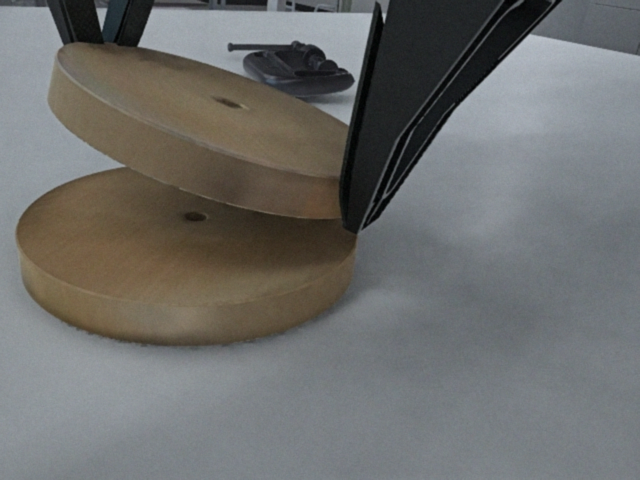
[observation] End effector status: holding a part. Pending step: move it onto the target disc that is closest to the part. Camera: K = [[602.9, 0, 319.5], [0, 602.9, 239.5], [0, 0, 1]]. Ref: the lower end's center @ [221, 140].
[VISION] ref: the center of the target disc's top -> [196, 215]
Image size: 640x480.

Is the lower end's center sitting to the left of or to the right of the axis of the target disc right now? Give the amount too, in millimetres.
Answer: Right, 6.6 mm
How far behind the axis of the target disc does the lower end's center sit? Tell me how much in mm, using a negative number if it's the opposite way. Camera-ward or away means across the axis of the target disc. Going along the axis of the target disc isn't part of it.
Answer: 9.8
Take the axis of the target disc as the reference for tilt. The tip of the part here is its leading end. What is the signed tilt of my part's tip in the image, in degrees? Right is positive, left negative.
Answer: -15°
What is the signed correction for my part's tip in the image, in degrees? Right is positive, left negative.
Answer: 15°
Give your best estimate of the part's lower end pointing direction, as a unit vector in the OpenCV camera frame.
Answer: [-0.35, 0.86, 0.37]
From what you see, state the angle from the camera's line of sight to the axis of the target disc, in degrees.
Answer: 65 deg
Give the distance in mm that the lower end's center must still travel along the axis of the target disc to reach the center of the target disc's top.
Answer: 18.8 mm
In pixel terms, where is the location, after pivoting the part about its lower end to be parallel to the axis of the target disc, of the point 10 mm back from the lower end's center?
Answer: [222, 105]
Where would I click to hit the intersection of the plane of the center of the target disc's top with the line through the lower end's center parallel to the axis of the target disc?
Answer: [220, 202]
